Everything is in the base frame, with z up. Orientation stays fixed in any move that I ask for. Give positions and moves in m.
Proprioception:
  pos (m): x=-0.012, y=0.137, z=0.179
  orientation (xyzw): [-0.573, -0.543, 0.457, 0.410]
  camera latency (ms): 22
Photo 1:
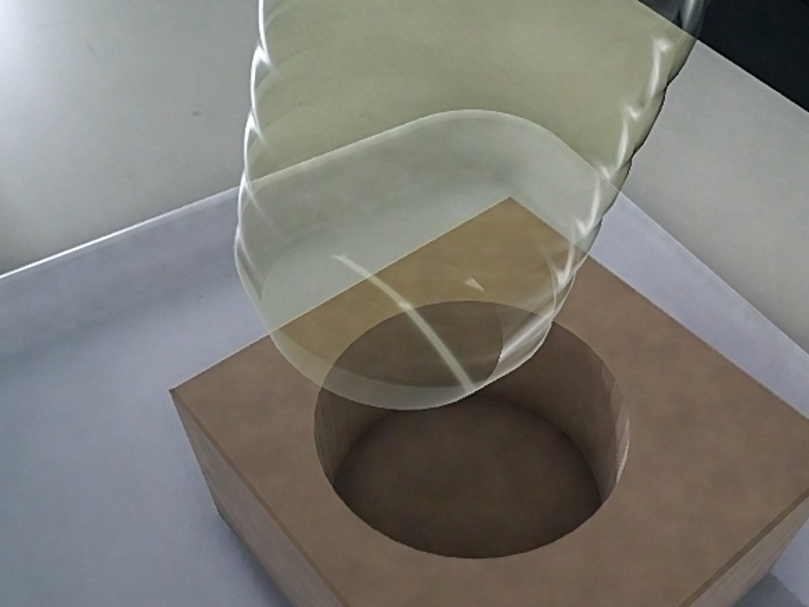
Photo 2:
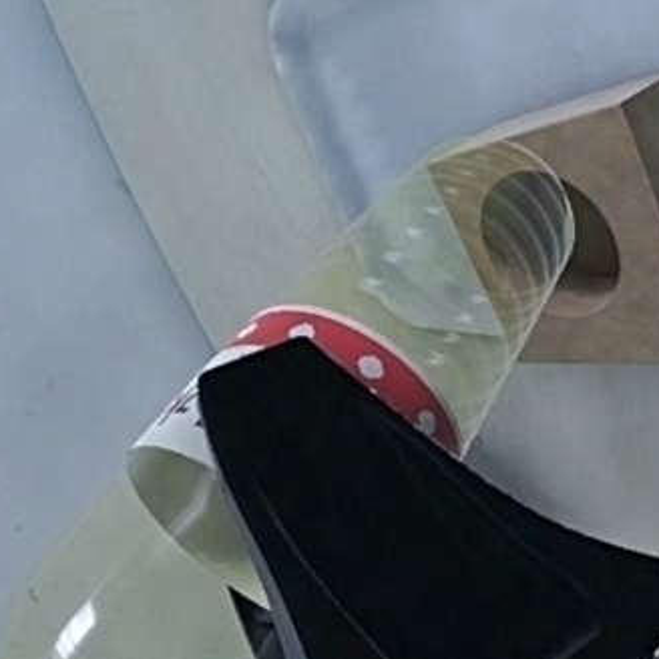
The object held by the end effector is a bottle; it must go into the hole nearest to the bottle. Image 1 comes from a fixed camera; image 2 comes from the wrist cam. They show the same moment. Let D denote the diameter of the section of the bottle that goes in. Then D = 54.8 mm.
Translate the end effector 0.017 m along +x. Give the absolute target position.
x=0.005, y=0.137, z=0.179
